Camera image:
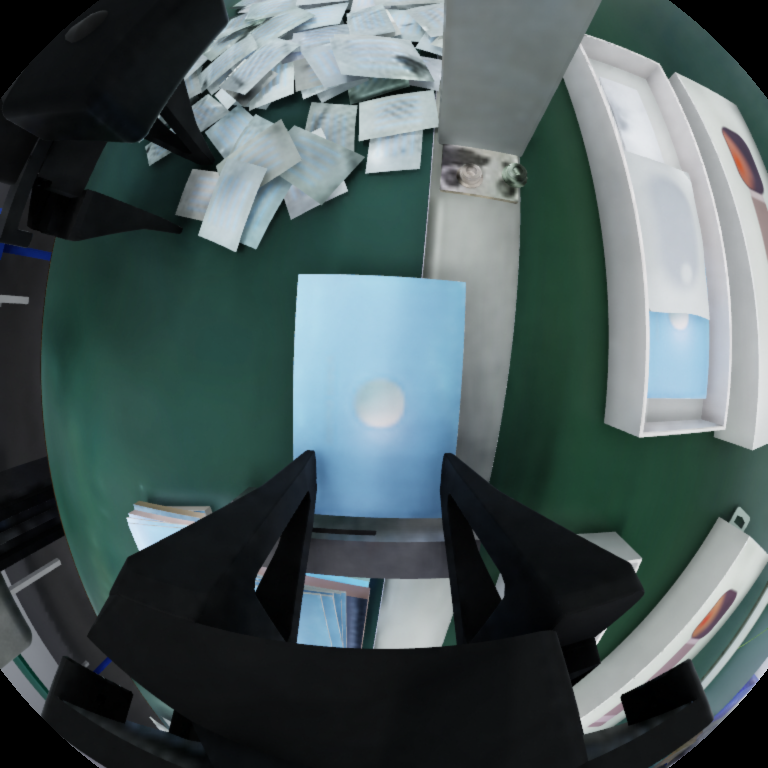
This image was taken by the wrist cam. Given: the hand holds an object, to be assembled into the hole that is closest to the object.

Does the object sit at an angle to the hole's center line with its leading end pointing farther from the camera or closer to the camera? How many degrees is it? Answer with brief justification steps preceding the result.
If it were straight, the object would be seen about 62° from end-on
It's seen about 61° from end-on
Its rear end leans 62 - 61 = 1° closer to the camera, so its leading end points farther from the camera
Answer: 1° farther
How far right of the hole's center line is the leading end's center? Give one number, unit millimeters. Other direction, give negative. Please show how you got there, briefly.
Leading end at [371, 516], hole at [300, 528]
Gap along the axis ≈ 6.8 mm
Pushed straight in, it lands at [372, 532]
Its miss has a component of 71.5 px right
Scale that way ≈ 2.59 px/mm
Offset = 71.5 / 2.59 = 27.6 mm
Answer: 27.6
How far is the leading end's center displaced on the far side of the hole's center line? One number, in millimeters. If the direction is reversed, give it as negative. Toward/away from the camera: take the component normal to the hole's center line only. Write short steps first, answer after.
Leading end at [371, 516], hole at [300, 528]
Gap along the axis ≈ 6.8 mm
Pushed straight in, it lands at [372, 532]
Its miss has a component of 9.3 px closer to the camera
Scale that way ≈ 1.28 px/mm
Offset = 9.3 / 1.28 = 7.3 mm
Answer: -7.3
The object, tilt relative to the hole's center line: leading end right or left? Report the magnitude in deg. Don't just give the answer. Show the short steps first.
Leading end at [371, 516]
50 mm back along its center line: [377, 382]
If it were straight, that would be at [365, 382]
The difference has a component of 12.1 px right
At about 2.95 px/mm, that's 12.1 / 2.95 = 4.1 mm
Its rear end leans asin(4.1 / 50) = 5° that way, so its leading end points left
Answer: 5° left
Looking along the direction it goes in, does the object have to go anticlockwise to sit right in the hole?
No
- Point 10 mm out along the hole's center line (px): [297, 506]
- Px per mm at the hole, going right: 2.5
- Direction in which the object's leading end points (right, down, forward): [-0.05, 0.99, 0.10]
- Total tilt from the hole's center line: 5°
